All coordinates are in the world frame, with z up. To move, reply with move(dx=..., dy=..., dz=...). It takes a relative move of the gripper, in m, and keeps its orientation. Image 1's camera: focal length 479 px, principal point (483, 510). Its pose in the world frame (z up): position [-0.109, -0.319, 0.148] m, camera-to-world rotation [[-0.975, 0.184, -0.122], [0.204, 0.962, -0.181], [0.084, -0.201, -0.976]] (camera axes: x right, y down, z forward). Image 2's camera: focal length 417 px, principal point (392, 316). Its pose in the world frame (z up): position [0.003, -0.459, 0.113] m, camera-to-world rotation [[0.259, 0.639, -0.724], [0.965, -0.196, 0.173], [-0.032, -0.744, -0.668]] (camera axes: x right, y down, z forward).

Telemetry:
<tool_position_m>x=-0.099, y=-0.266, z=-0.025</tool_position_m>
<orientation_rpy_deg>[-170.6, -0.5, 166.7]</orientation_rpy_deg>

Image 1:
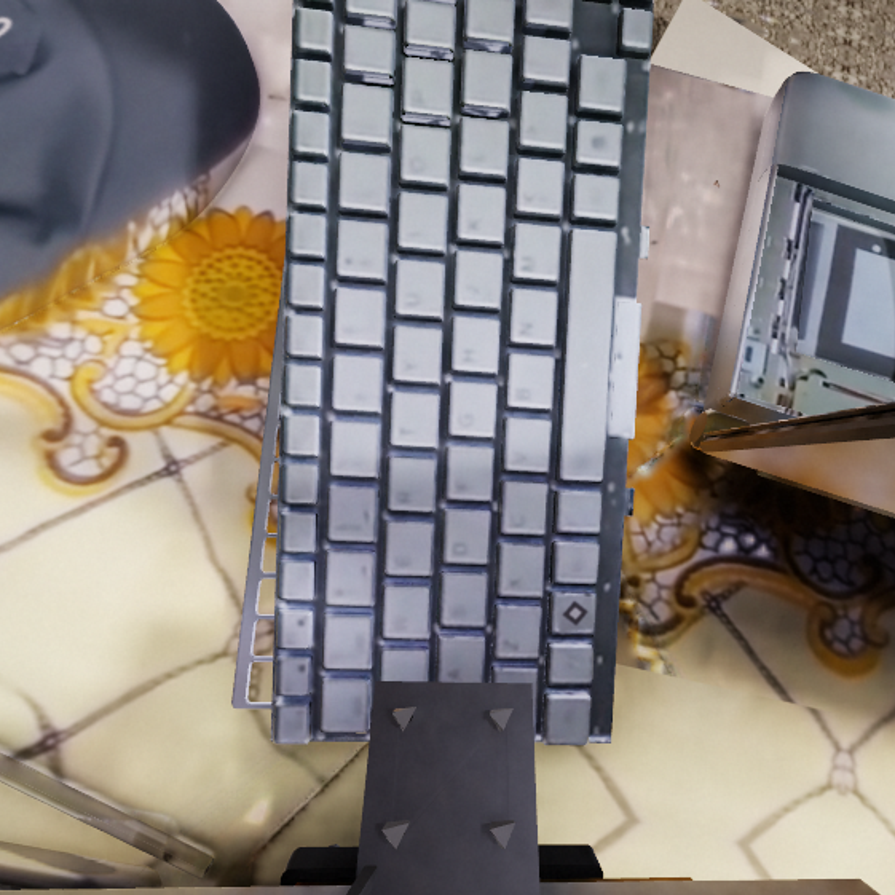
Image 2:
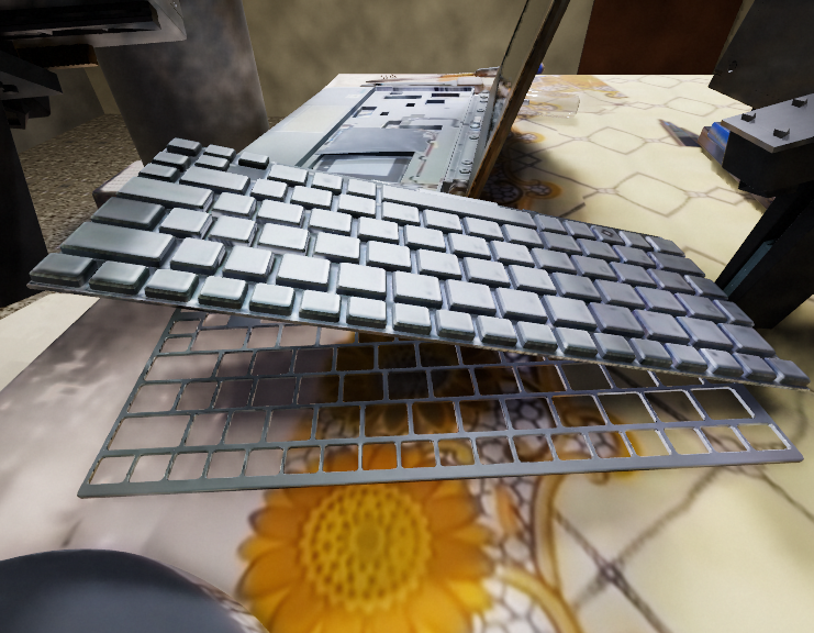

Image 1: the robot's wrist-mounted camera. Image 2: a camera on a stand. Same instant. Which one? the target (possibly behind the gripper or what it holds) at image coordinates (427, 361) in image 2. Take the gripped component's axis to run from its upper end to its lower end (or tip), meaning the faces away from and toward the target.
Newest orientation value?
[-170.6, -0.5, 166.7]
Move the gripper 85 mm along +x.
move(dx=0.085, dy=0.000, dz=0.000)
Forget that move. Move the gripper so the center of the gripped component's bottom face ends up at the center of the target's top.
move(dx=0.016, dy=-0.016, dz=-0.045)
